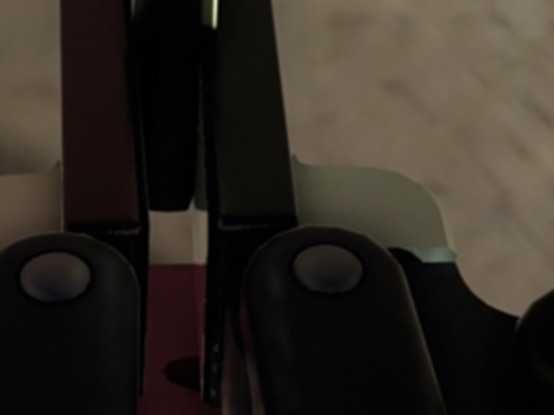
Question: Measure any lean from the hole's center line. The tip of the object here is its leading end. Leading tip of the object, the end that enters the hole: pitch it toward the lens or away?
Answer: Toward the lens
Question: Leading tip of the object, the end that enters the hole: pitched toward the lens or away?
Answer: Away
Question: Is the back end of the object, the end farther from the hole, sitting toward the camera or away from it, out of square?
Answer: Toward the camera
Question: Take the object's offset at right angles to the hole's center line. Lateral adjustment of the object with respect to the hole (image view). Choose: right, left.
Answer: Right
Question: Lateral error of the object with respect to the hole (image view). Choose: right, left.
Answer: Left
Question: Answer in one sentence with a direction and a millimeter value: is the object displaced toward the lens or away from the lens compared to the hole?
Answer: It is displaced 2 mm away from the lens.
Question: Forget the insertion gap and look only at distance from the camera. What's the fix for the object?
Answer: Move it toward the camera.
